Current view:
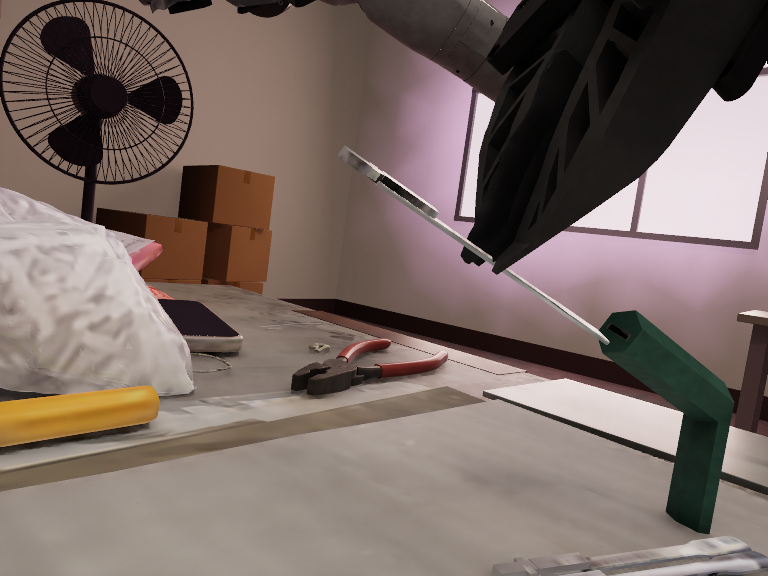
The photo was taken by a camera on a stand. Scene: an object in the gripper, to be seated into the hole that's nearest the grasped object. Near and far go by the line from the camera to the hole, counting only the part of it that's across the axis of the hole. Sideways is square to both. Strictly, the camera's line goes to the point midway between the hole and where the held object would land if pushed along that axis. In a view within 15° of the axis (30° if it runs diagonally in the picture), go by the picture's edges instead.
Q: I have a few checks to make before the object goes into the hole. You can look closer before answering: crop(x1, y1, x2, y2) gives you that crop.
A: crop(540, 250, 650, 360)
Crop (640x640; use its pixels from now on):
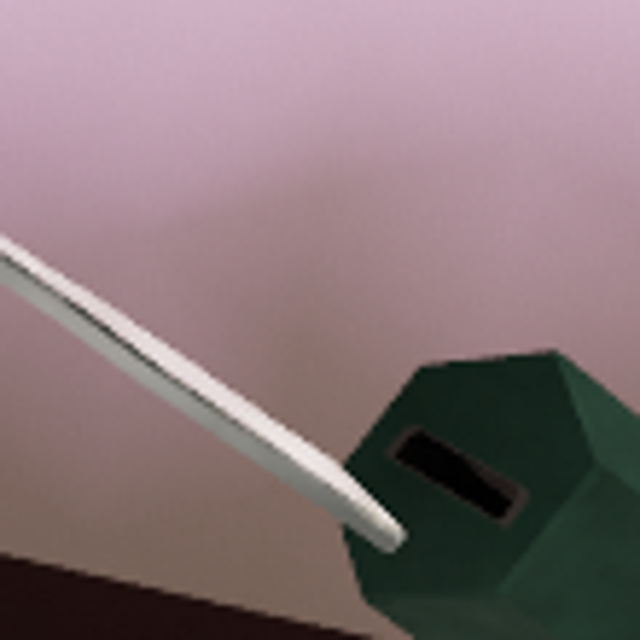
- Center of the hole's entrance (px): (456, 473)
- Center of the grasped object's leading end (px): (376, 518)
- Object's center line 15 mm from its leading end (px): (174, 377)
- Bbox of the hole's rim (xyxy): [394, 433, 517, 520]
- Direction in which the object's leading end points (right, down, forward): [0.80, 0.49, 0.34]
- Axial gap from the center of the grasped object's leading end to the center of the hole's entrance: 3.1 mm
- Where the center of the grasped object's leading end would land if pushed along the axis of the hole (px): (413, 546)
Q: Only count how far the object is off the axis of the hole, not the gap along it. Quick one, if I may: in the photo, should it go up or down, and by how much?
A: Up, 4.2 mm
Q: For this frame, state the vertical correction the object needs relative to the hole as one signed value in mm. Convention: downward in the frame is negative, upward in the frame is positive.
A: +4.2 mm
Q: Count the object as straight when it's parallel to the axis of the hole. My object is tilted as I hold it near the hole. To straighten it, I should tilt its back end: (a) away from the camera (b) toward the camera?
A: b
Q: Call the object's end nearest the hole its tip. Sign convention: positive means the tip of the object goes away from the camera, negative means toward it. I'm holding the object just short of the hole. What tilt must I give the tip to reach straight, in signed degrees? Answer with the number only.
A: 3
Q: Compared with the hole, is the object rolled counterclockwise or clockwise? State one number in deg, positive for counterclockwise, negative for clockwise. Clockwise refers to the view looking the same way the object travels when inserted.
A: -10
